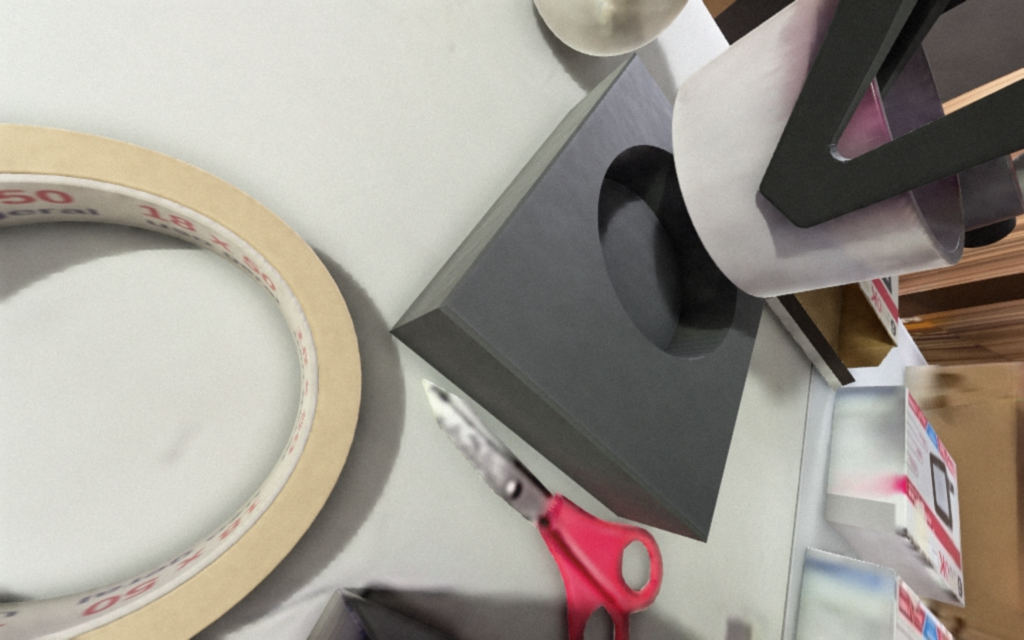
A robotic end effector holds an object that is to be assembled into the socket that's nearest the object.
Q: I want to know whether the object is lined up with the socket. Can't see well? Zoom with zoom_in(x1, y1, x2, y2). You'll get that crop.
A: zoom_in(514, 0, 1024, 510)
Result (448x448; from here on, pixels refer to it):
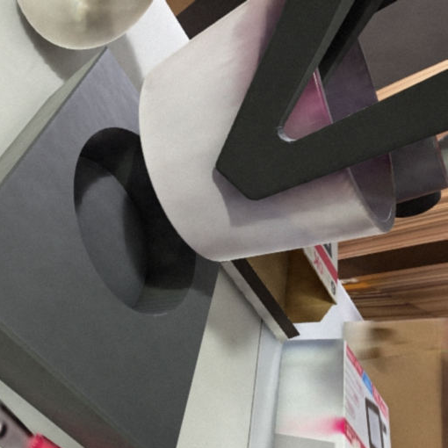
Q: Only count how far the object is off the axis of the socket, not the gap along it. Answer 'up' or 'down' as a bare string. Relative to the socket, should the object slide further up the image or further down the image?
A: down
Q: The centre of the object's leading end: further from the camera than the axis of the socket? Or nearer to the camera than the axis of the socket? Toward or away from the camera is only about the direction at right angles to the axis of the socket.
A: Further
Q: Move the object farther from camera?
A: No
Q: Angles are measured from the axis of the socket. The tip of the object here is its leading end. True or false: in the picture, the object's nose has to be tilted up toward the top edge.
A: False
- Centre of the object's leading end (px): [201, 161]
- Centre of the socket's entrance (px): [143, 219]
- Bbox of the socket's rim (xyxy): [73, 127, 195, 315]
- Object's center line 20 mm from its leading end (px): [261, 136]
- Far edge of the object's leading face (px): [238, 148]
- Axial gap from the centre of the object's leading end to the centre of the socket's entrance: 22 mm
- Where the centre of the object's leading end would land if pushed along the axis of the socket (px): [149, 183]
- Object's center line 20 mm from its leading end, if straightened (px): [261, 134]
